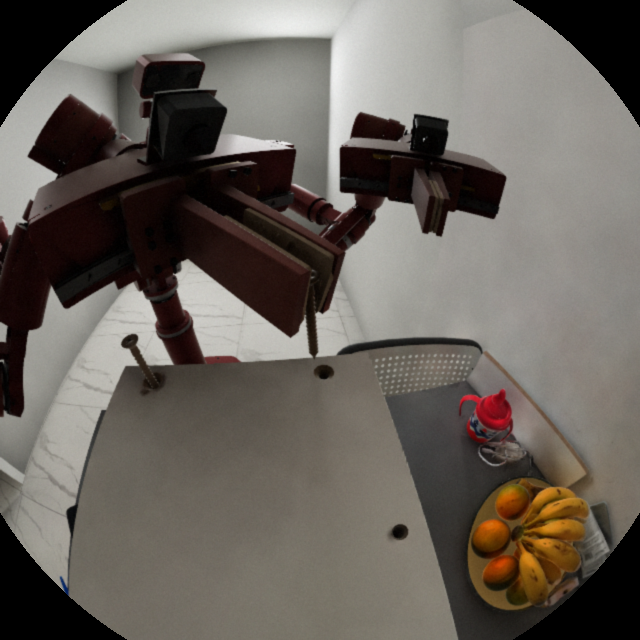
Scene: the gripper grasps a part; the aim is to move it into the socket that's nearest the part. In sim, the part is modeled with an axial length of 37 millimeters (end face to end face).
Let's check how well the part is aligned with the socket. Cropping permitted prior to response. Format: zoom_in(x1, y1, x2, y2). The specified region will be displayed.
zoom_in(240, 270, 380, 410)
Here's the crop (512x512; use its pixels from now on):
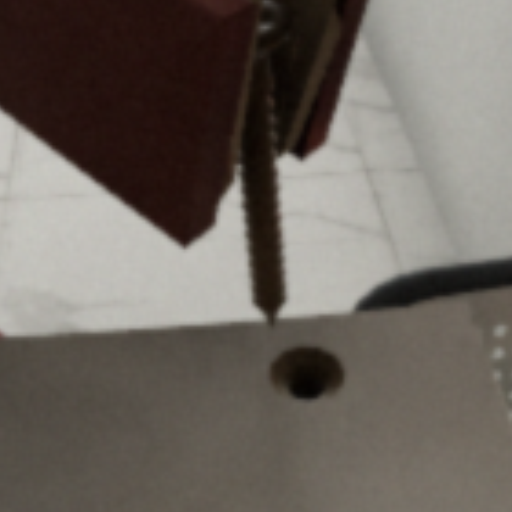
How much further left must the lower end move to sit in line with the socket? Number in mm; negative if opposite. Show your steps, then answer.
Lower end at [272, 328], socket at [307, 374]
Gap along the axis ≈ 2.8 mm
Pushed straight in, it lands at [272, 346]
Its miss has a component of 35.5 px left
Scale that way ≈ 9.67 px/mm
Offset = 35.5 / 9.67 = 3.7 mm
Answer: -3.7
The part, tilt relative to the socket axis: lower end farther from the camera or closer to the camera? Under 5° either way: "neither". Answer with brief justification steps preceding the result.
If it were straight, the part would be seen about 43° from end-on
It's seen about 40° from end-on
Its top leans 43 - 40 = 3° closer to the camera, so its lower end points farther from the camera
Answer: neither
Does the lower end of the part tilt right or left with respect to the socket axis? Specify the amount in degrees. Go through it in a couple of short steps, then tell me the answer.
Lower end at [272, 328]
30 mm back along its center line: [251, 89]
If it were straight, that would be at [274, 76]
The difference has a component of 21.7 px left
At about 12.18 px/mm, that's 21.7 / 12.18 = 1.8 mm
Its top leans asin(1.8 / 30) = 3° that way, so its lower end points right
Answer: right, 3°
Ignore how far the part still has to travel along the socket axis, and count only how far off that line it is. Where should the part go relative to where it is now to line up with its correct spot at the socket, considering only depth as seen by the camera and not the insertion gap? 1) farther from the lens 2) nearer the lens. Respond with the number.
2
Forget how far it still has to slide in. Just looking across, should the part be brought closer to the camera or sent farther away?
closer
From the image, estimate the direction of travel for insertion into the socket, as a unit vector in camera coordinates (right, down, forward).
[-0.02, 0.79, 0.61]
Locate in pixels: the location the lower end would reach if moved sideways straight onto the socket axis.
[307, 356]
